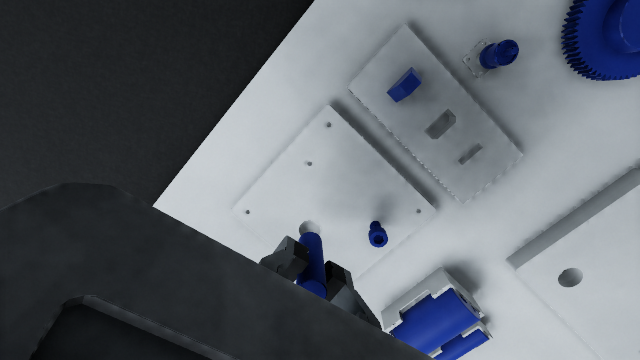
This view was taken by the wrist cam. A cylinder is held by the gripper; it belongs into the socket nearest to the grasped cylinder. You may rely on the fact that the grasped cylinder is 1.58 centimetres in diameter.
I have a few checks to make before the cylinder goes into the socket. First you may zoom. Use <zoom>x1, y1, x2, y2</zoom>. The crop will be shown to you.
<zoom>260, 180, 380, 300</zoom>
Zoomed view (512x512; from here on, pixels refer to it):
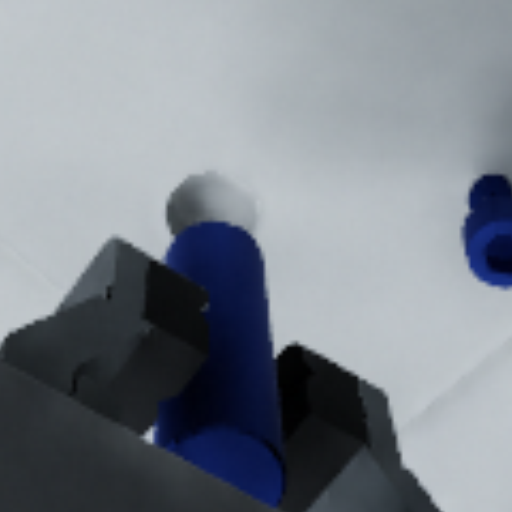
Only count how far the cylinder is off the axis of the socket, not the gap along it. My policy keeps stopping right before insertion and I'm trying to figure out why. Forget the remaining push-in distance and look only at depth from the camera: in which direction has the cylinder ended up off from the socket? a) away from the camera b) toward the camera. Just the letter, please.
b
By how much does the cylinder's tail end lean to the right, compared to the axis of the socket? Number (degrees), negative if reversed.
+7
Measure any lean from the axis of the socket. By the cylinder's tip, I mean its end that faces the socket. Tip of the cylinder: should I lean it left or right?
Right.
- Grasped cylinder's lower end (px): (213, 264)
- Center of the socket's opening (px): (212, 215)
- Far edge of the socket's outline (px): (203, 256)
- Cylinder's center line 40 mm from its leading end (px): (218, 433)
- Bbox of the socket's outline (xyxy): [165, 173, 258, 257]
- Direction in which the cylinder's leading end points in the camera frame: [-0.05, -0.30, 0.95]
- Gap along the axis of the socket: 2.6 cm
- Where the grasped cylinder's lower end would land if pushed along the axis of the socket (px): (228, 191)
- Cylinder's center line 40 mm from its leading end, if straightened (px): (180, 431)
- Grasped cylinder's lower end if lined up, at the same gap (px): (195, 292)
